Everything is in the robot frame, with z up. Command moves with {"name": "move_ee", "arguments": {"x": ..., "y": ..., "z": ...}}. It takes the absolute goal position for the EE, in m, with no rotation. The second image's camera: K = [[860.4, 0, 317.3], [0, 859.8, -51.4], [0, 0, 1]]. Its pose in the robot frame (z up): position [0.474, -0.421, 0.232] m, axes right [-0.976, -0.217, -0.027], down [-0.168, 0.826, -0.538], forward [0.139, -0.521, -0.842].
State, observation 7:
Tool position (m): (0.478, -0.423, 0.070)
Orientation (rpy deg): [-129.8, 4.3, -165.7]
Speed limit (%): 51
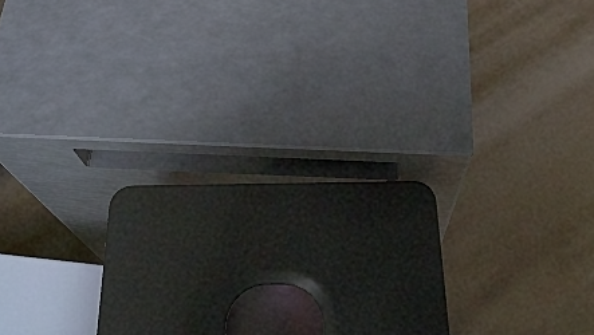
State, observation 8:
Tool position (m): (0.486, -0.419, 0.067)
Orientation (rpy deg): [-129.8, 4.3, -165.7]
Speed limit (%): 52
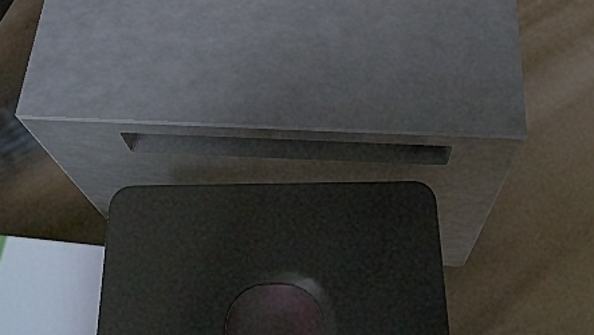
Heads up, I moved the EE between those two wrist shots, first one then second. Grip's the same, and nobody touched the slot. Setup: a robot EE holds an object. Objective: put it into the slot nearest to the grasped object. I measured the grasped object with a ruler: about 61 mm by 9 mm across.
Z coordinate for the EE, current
0.067
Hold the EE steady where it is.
{"name": "move_ee", "arguments": {"x": 0.486, "y": -0.419, "z": 0.067}}
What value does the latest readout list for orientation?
[-129.8, 4.3, -165.7]
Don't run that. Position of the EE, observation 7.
(0.478, -0.423, 0.070)
